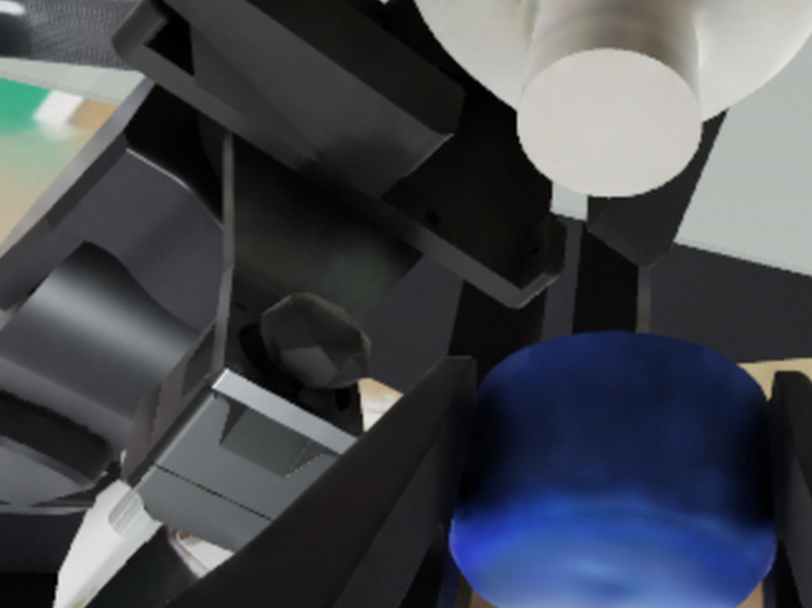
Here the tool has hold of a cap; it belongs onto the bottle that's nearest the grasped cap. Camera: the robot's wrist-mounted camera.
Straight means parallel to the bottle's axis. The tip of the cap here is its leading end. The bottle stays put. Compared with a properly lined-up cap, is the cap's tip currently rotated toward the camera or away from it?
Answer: The tip is rotated 9° toward the camera.

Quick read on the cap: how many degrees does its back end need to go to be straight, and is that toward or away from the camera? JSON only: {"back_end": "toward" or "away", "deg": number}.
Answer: {"back_end": "toward", "deg": 9}

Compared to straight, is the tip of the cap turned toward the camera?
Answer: Yes

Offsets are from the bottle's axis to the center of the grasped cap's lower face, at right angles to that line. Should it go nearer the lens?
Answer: Yes

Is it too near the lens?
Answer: No

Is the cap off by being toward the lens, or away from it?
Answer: Away from the lens, 1.0 mm.

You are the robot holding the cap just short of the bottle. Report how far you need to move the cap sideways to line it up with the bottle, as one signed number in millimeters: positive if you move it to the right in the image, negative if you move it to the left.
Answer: -3.3 mm
